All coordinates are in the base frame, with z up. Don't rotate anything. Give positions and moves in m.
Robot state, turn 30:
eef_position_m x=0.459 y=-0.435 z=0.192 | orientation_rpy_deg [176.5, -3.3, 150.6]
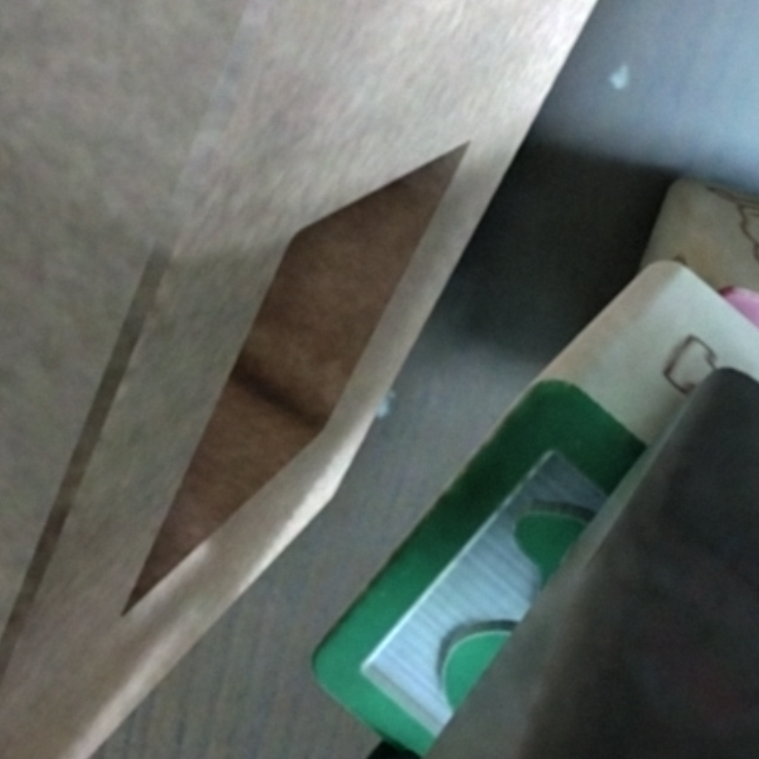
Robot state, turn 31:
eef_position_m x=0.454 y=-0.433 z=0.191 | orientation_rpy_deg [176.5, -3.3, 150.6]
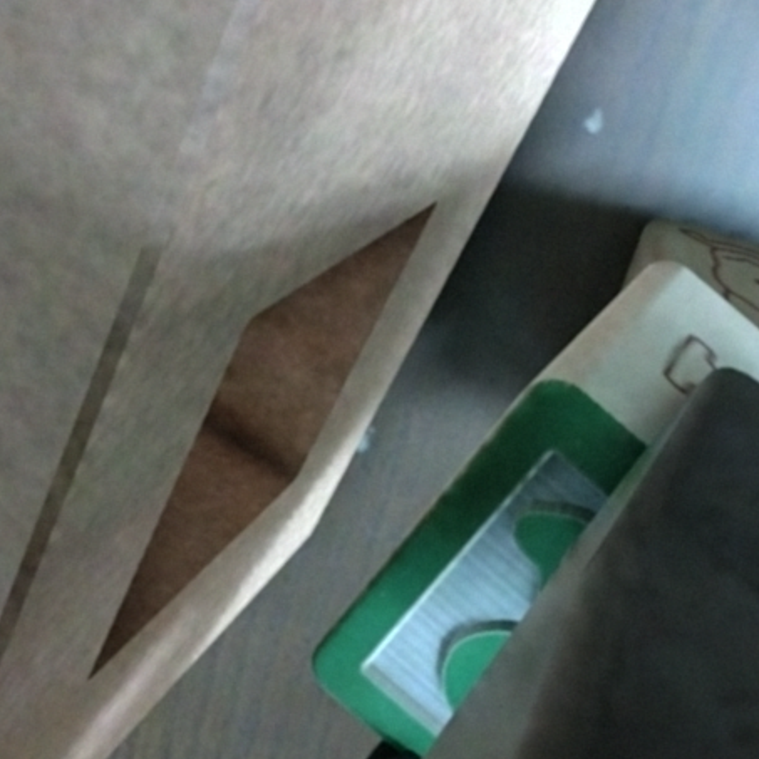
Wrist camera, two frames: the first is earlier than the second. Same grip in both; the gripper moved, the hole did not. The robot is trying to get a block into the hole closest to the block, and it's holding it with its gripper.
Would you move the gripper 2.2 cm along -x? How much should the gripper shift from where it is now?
x=-0.022 y=0.000 z=0.000
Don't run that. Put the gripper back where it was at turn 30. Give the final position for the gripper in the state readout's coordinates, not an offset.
x=0.459 y=-0.435 z=0.192
